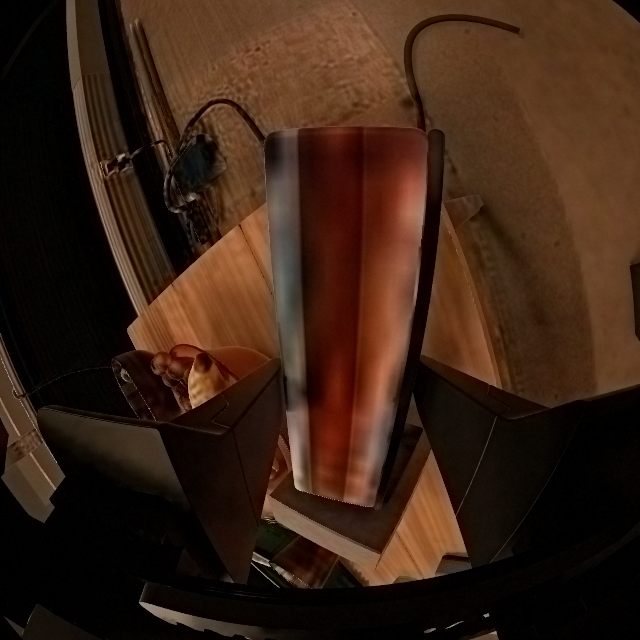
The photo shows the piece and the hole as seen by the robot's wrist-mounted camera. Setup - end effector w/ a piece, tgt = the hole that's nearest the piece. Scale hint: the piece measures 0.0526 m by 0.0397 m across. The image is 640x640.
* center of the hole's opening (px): (371, 449)
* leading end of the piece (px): (351, 458)
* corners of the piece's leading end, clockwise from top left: (328, 414), (397, 427), (380, 511), (295, 490)
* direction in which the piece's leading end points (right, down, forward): [0.01, 0.88, 0.48]
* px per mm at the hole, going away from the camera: 1.4
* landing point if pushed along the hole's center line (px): (350, 466)
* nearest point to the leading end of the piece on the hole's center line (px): (372, 440)
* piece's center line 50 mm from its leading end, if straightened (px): (354, 381)

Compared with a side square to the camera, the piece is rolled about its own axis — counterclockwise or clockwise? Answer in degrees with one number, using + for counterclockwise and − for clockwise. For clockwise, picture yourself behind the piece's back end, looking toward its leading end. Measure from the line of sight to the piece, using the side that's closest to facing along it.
-9.2

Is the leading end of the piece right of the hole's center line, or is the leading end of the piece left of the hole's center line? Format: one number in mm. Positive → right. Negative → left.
-10

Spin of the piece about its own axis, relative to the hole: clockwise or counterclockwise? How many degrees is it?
counterclockwise, 14.0°

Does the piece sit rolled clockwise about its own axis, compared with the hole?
no

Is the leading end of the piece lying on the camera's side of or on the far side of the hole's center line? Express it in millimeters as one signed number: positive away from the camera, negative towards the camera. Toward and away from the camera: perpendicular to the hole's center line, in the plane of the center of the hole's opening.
-13

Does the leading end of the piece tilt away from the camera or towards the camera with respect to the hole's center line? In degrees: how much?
away, 0.8°

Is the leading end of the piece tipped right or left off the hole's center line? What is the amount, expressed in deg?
left, 1.7°
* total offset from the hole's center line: 16 mm
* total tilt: 1.9°
